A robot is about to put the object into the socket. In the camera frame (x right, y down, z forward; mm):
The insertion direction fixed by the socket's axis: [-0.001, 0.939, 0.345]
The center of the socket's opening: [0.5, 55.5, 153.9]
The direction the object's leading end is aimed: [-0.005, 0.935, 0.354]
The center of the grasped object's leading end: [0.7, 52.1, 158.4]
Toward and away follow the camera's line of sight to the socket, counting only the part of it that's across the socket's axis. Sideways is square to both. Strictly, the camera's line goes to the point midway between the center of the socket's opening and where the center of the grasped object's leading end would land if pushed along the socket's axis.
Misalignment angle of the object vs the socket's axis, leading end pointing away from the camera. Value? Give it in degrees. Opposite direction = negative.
0.5
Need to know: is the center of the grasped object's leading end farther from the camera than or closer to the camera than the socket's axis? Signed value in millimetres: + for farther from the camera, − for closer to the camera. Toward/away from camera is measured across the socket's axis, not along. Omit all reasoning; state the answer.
5.5
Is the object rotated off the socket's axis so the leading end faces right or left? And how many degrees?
0.2° left
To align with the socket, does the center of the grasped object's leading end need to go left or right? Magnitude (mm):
0.2 mm left
